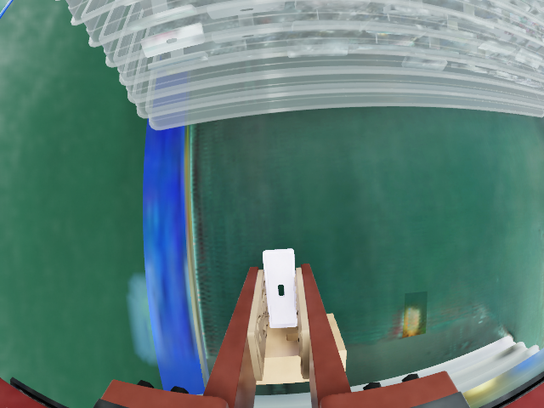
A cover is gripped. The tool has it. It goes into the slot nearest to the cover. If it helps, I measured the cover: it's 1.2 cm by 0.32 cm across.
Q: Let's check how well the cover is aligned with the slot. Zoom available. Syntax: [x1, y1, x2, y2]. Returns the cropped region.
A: [200, 230, 360, 390]
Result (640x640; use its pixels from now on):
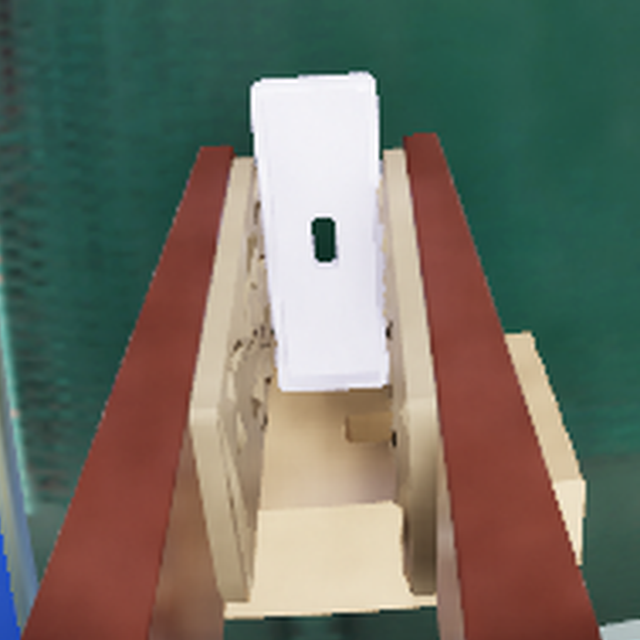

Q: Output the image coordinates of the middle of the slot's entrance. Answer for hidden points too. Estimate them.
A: [407, 424]

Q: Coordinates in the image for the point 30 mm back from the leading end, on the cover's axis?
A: [316, 137]

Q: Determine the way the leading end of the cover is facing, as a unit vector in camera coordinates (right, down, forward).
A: [0.08, 0.98, 0.19]

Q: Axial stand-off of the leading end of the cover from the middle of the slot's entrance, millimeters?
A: 7.0 mm

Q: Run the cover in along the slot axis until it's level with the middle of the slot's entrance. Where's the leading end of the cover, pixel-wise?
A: [339, 431]

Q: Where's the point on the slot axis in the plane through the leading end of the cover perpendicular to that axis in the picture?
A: [405, 375]

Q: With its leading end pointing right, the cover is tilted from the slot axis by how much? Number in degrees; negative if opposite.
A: -1

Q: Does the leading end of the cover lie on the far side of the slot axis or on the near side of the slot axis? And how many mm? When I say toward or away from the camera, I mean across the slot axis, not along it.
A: Near side, 0.3 mm

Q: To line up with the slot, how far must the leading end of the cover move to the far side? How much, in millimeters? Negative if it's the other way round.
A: 0.3

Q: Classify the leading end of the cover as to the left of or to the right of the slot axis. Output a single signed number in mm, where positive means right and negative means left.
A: -7.7

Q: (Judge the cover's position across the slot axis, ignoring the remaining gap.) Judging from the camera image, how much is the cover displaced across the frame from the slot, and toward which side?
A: 7.7 mm toward the left

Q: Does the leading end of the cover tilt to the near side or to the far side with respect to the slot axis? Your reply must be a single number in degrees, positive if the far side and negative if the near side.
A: 3

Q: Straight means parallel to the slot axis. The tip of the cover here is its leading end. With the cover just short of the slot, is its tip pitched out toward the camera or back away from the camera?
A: Back away from the camera

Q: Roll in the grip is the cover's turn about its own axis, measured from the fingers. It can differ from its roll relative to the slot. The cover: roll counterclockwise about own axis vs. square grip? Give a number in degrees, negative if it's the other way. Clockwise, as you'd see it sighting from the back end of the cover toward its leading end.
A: 1
